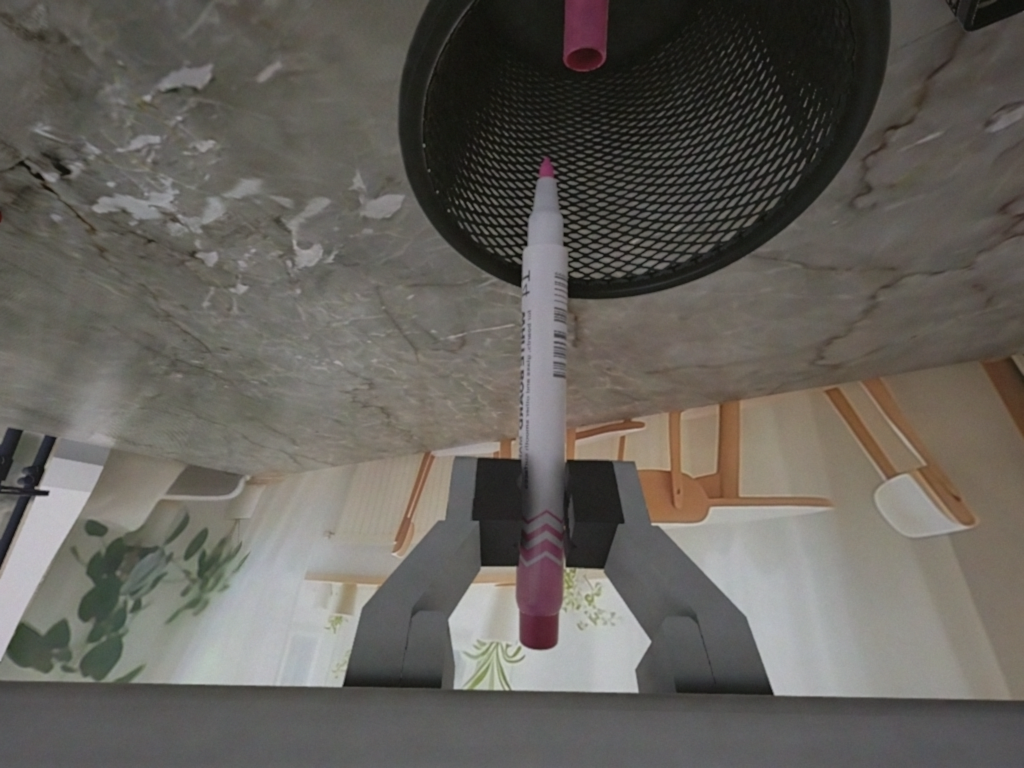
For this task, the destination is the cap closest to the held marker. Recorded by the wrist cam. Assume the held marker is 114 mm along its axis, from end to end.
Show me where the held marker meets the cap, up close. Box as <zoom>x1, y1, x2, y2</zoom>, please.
<zoom>350, 0, 780, 430</zoom>
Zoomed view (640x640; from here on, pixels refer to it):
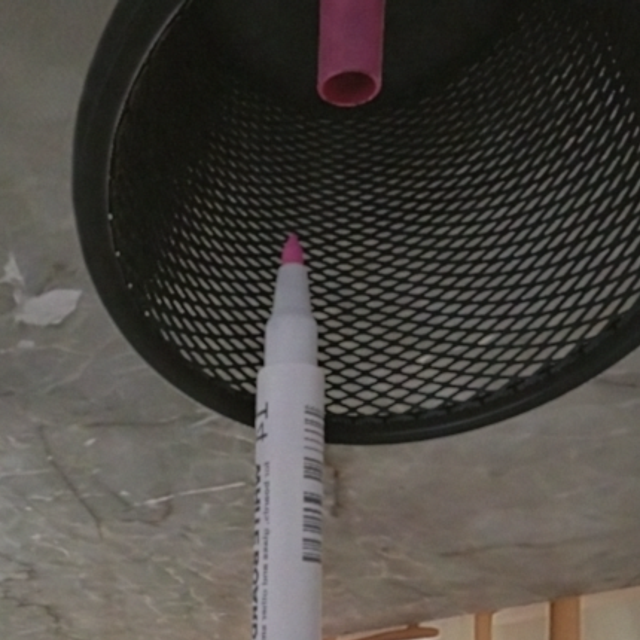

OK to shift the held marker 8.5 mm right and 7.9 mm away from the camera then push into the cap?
No. Swing the held marker's tail end 11° away from the camera, pivoting on its leading end. Then make that move, and push it straight in.
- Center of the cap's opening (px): (349, 88)
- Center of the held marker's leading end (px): (293, 235)
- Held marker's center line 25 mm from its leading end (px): (290, 380)
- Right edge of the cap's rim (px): (376, 87)
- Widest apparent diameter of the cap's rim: 54 px
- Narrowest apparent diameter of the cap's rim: 32 px
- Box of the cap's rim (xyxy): [322, 71, 376, 103]
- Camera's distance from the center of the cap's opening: 14.7 cm
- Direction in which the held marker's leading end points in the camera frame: [0.02, -0.99, 0.11]
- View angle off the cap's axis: 60°
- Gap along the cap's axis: 27.6 mm
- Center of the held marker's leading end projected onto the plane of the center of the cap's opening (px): (299, 59)
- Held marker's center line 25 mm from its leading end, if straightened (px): (287, 388)
